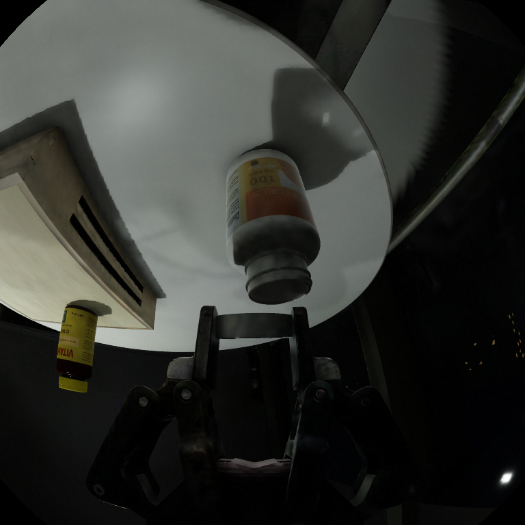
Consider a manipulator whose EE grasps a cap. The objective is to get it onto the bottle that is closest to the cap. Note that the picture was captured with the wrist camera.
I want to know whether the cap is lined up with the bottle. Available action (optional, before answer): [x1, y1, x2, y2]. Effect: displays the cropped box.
[110, 220, 340, 450]
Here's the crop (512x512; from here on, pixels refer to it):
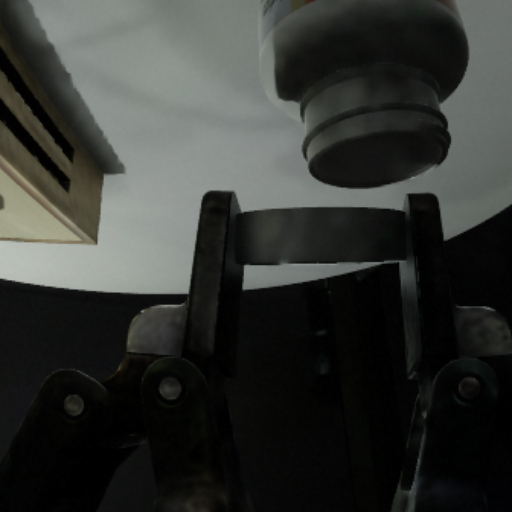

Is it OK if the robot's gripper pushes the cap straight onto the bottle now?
Not yet. Swing the cap's back end 5° right and 12° toward the camera, pivoting on its leading end. Shift the cap 15.3 mm right and 1.4 mm away from the camera. Then slide it straight on.

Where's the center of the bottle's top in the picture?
[378, 163]

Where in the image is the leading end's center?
[320, 217]

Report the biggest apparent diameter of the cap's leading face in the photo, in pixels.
173

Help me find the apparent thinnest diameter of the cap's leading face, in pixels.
18

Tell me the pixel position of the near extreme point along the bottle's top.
[379, 131]

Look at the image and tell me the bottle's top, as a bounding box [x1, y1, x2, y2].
[307, 131, 449, 189]

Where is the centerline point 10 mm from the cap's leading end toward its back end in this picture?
[321, 259]

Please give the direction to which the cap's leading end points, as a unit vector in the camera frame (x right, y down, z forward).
[-0.02, -0.94, 0.33]

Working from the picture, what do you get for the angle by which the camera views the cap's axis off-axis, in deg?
84

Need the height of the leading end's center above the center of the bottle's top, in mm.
12.6

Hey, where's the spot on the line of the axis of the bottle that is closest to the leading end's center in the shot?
[385, 211]

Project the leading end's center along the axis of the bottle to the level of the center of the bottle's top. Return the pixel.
[316, 168]
